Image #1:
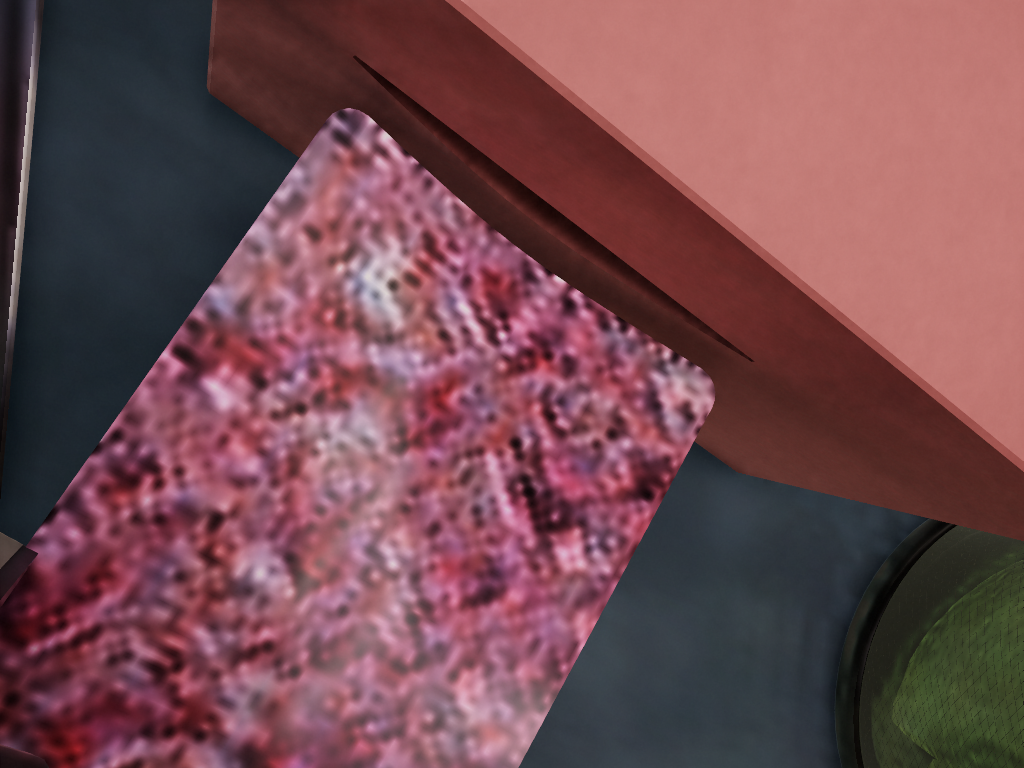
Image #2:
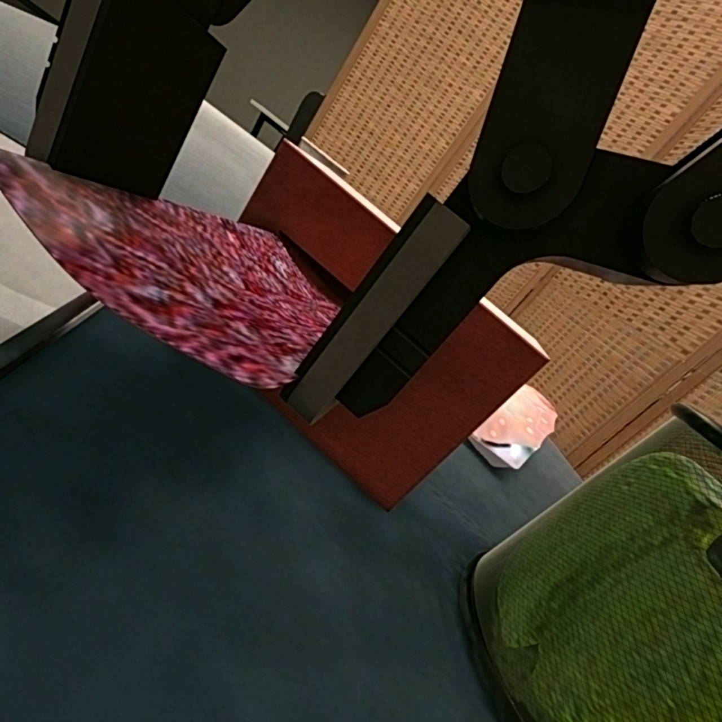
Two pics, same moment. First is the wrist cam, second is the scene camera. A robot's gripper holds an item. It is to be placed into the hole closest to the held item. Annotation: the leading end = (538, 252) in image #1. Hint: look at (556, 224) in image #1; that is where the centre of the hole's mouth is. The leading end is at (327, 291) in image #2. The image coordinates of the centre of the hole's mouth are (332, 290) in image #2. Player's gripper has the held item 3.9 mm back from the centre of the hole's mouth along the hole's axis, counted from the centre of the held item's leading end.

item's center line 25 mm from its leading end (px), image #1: (426, 434)
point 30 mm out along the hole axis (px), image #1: (417, 441)
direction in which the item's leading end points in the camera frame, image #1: [0.50, -0.84, 0.21]
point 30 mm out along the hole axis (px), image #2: (292, 293)
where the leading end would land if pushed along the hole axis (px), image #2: (331, 290)
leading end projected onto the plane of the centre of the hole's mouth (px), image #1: (555, 224)
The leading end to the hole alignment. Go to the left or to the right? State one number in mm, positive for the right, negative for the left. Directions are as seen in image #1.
0
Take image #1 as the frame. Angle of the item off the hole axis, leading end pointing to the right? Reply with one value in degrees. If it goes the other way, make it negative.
-1
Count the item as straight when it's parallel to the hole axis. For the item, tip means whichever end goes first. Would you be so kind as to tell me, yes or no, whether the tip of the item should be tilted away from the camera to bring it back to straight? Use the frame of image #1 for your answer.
No
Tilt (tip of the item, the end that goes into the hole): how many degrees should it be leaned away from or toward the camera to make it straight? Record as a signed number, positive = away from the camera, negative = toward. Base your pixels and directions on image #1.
-4°
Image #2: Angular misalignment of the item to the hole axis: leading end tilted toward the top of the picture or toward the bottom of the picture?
down
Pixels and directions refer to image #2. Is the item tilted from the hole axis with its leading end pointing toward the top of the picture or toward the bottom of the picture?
down
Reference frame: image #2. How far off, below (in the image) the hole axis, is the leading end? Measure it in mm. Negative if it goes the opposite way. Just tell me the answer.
0
